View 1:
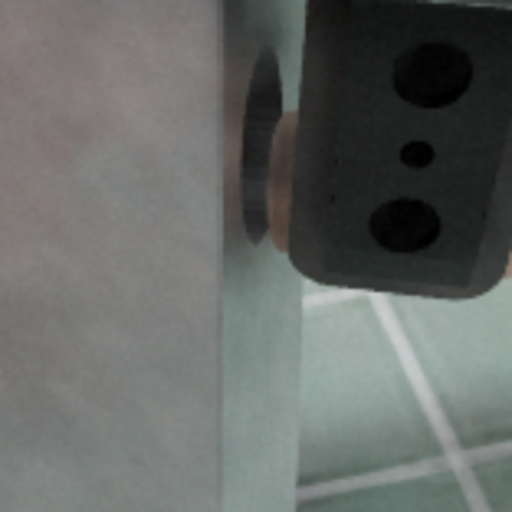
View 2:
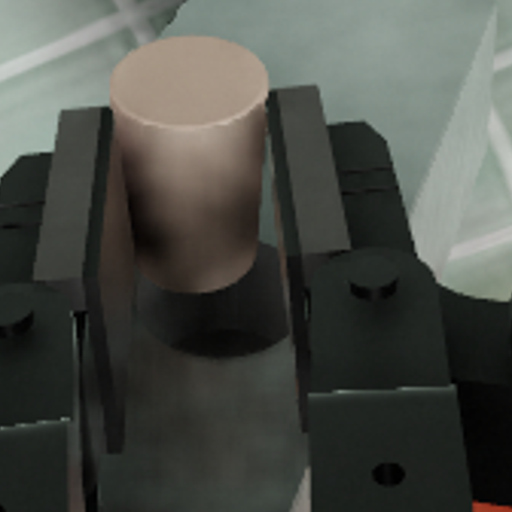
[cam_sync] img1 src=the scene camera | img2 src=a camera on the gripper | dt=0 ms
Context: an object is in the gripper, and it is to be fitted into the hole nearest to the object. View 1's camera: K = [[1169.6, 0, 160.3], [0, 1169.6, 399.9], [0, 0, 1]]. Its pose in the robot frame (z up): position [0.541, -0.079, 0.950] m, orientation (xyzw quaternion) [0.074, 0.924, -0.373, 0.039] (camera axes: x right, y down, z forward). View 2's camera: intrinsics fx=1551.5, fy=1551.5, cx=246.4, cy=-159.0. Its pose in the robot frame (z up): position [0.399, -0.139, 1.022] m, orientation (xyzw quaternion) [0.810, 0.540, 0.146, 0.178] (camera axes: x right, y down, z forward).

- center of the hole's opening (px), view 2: (222, 294)
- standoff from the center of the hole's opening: 0.9 mm
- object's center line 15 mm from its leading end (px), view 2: (191, 158)
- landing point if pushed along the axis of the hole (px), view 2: (195, 256)
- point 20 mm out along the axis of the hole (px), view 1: (448, 156)
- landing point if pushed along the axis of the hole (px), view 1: (272, 181)
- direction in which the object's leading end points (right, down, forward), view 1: [-0.96, -0.09, 0.28]
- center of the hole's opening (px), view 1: (263, 147)
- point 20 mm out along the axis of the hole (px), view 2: (219, 164)
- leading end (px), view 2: (195, 251)
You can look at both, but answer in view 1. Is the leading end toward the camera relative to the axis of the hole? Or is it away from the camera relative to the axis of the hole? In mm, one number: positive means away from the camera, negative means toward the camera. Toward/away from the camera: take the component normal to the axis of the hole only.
6.7
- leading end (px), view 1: (280, 181)
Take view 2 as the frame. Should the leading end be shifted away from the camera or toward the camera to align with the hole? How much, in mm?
7.0 mm toward
